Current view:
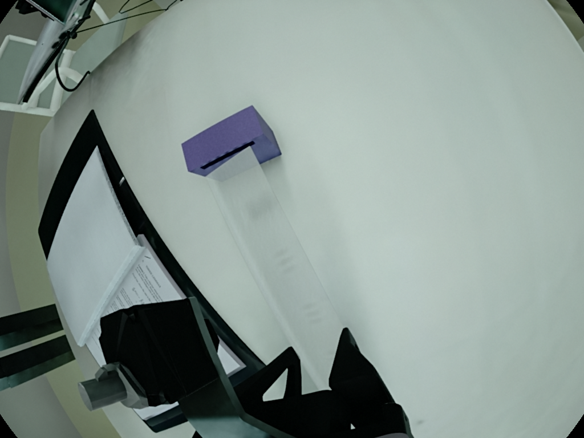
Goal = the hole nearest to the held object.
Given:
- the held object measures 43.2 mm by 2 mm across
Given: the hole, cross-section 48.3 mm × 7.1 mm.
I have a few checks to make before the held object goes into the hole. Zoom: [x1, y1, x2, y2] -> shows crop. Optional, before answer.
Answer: [90, 80, 410, 400]
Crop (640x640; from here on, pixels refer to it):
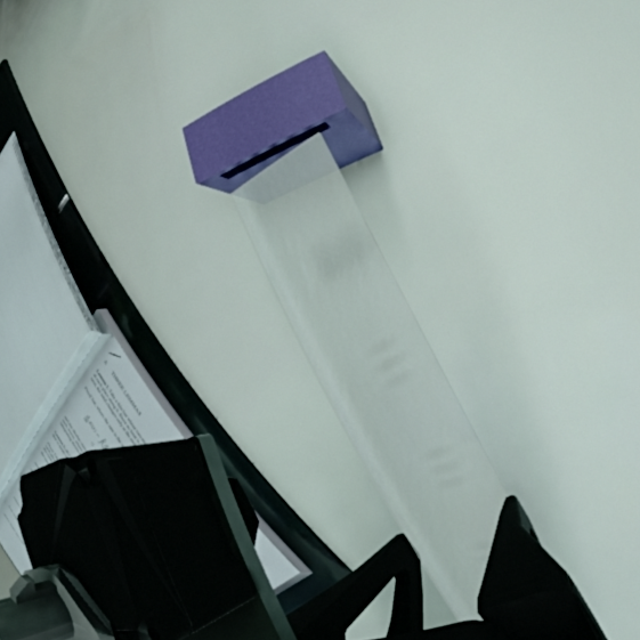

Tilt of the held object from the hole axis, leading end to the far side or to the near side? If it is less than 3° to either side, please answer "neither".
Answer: neither

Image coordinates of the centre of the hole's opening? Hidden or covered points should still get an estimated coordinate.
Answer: (273, 151)

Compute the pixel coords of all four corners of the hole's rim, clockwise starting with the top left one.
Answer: (219, 175), (325, 121), (331, 127), (228, 179)

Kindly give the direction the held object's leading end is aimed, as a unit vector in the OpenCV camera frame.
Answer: [-0.46, -0.89, 0.07]

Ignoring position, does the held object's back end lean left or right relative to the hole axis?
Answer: Right

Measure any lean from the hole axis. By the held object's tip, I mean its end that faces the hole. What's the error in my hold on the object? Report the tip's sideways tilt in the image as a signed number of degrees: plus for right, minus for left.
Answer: -6.6°

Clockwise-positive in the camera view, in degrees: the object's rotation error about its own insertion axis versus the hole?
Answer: -4.5°

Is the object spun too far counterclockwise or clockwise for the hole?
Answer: Counterclockwise

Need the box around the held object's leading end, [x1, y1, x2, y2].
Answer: [229, 132, 320, 195]

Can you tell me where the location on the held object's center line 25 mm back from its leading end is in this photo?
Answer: (300, 222)

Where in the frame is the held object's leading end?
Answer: (273, 164)

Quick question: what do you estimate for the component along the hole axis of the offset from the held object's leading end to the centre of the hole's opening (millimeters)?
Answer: 8

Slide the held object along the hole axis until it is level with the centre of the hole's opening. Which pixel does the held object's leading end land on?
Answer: (267, 147)

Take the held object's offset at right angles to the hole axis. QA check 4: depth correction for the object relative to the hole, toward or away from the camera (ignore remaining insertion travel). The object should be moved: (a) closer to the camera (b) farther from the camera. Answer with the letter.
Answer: b

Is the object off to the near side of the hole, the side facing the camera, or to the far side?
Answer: near

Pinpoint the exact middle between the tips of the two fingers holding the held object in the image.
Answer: (461, 527)
